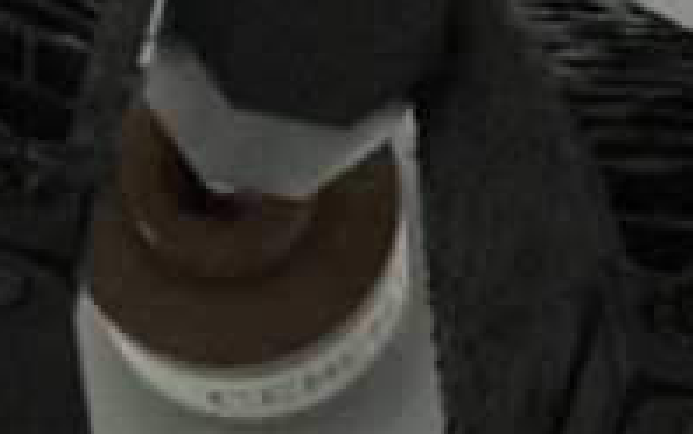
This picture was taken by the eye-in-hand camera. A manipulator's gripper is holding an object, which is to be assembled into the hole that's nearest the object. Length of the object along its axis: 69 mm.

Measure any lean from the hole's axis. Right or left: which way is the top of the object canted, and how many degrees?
Right, 10 degrees

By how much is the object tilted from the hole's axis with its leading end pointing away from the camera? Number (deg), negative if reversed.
+9

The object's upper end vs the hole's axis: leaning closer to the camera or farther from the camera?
Closer

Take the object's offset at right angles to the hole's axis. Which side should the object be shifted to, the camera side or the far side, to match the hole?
The far side, 2.6 mm.

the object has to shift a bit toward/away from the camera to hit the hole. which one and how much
away, 2.6 mm
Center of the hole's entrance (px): (217, 157)
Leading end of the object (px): (222, 176)
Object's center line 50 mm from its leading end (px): (280, 53)
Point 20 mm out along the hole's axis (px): (196, 93)
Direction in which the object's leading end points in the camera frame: [-0.10, 0.37, 0.92]
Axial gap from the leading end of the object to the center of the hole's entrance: 0.8 mm
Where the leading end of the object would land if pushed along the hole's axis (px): (222, 179)
